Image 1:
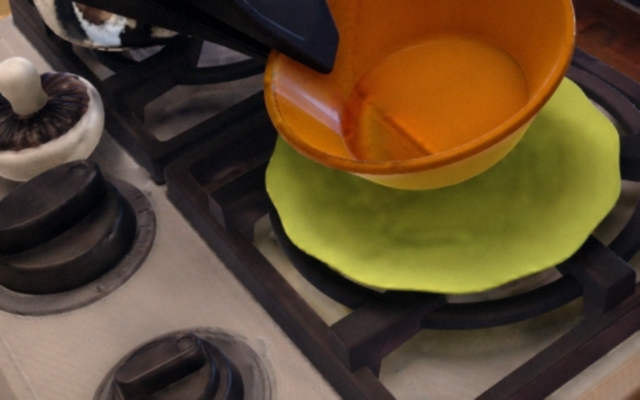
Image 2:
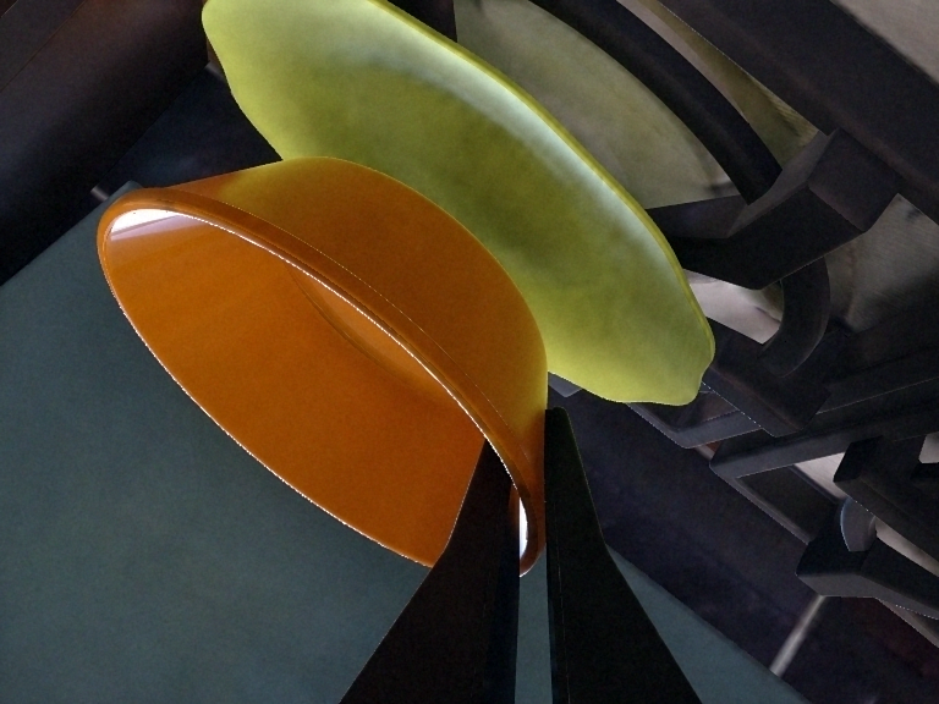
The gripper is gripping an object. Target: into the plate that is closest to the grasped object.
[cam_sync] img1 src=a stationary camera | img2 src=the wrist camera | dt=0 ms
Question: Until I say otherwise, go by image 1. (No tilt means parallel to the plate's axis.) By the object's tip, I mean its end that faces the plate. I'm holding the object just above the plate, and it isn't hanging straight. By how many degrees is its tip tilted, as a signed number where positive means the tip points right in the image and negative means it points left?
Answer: 8.5°
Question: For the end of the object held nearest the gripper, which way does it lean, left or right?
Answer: left
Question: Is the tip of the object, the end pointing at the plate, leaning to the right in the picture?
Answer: Yes
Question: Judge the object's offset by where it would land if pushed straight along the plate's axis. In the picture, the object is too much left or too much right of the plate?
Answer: Too much left
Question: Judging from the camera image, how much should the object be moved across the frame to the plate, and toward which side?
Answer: 4.0 mm toward the right
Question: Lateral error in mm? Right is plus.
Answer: -4.0 mm
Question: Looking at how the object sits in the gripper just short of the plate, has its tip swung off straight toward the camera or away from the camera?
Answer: Its tip has swung 6.2° away from the camera.
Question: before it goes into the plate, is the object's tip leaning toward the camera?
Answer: no
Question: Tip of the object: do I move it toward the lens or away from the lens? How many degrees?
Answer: Toward the lens, 6.2°
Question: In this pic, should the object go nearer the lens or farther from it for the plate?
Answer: Nearer
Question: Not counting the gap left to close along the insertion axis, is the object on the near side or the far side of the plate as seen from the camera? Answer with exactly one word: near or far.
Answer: far
